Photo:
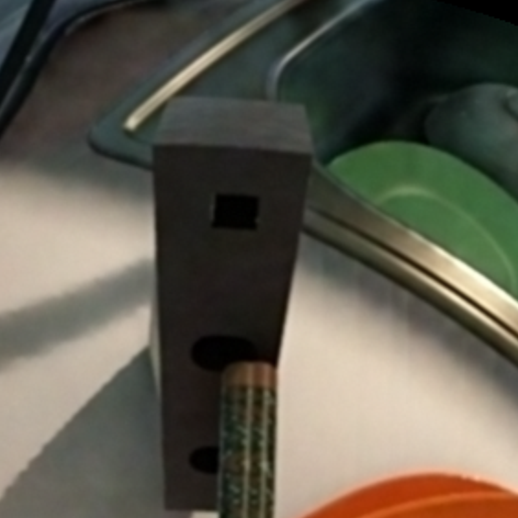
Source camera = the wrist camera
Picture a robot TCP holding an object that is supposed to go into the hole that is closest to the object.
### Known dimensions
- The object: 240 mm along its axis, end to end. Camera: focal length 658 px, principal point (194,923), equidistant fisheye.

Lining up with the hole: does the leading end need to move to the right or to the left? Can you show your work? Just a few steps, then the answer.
Leading end at (250,372), hole at (224,354)
Gap along the axis ≈ 5.4 mm
Pushed straight in, it lands at (251,360)
Its miss has a component of 26.8 px to the right
Scale that way ≈ 4.02 px/mm
Offset = 26.8 / 4.02 = 6.7 mm
Final answer: left
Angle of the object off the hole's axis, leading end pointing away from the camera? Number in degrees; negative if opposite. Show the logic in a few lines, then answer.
Leading end at (250,372)
30 mm back along its center line: (248,462)
If it were straight, that would be at (248,451)
The difference has a component of 11.9 px further from the camera
At about 2.78 px/mm, that's 11.9 / 2.78 = 4.3 mm
Its back end leans asin(4.3 / 30) = 8° that way, so its leading end points nearer to the camera
Final answer: -8
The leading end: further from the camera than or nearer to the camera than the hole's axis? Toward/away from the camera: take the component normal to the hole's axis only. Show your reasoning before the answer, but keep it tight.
Leading end at (250,372), hole at (224,354)
Gap along the axis ≈ 5.4 mm
Pushed straight in, it lands at (251,360)
Its miss has a component of 4.6 px further from the camera
Scale that way ≈ 2.78 px/mm
Offset = 4.6 / 2.78 = 1.7 mm
Final answer: further
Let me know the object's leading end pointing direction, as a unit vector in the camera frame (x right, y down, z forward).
[0.05, -0.99, -0.10]
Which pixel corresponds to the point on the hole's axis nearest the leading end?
(223,366)
